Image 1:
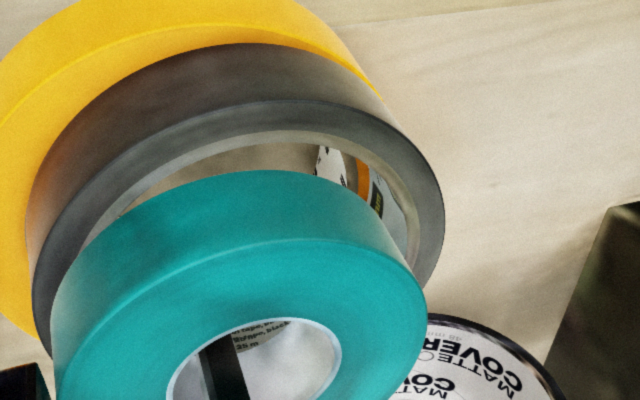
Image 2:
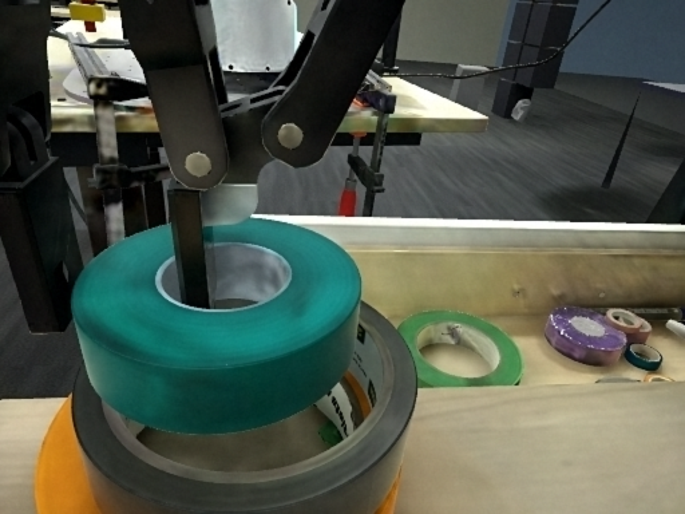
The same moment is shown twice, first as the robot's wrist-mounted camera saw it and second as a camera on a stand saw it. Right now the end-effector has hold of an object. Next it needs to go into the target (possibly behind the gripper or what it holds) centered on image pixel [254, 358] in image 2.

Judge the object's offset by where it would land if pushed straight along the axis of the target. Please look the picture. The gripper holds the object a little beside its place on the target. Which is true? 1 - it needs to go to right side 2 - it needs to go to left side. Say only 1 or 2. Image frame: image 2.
1
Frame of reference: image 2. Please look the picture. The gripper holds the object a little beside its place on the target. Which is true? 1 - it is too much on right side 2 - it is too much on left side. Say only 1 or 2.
2
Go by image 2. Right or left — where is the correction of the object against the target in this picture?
Right
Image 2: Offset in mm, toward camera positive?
-3 mm
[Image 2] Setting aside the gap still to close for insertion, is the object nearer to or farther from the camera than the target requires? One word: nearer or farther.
farther
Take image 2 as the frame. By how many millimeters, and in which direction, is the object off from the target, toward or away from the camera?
3 mm away from the camera
